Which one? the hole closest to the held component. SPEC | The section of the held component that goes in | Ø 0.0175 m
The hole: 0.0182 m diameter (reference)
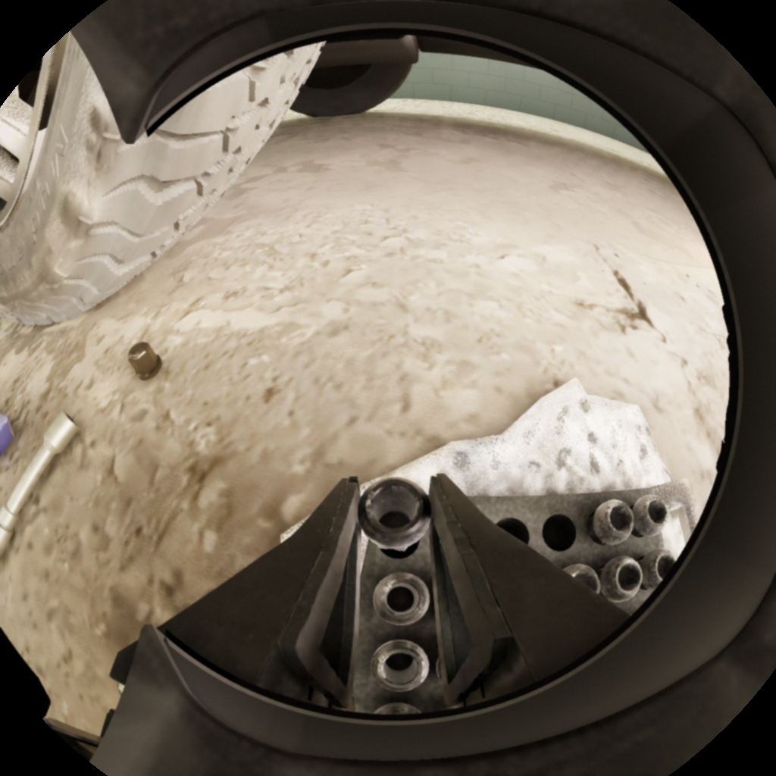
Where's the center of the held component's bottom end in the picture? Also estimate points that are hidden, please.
(394, 529)
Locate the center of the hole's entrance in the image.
(398, 538)
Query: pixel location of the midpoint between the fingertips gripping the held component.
(394, 491)
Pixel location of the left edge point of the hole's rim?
(376, 538)
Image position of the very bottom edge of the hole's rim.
(398, 559)
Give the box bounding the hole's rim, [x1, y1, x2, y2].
[377, 518, 419, 558]
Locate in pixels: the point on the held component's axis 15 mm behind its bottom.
(394, 518)
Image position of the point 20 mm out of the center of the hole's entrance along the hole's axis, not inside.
(399, 528)
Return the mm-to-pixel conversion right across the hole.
2.3
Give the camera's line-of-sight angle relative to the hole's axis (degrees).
11.5
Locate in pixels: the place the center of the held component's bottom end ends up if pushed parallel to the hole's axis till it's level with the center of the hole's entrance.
(393, 543)
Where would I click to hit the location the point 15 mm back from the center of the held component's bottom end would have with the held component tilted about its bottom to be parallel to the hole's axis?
(395, 519)
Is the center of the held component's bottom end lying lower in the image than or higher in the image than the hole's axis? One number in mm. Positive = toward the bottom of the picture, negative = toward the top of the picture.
2
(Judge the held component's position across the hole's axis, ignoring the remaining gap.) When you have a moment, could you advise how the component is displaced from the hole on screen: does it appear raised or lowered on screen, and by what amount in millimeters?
Lowered, 2 mm
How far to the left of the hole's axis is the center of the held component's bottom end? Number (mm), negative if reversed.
2
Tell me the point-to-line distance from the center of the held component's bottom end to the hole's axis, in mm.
3
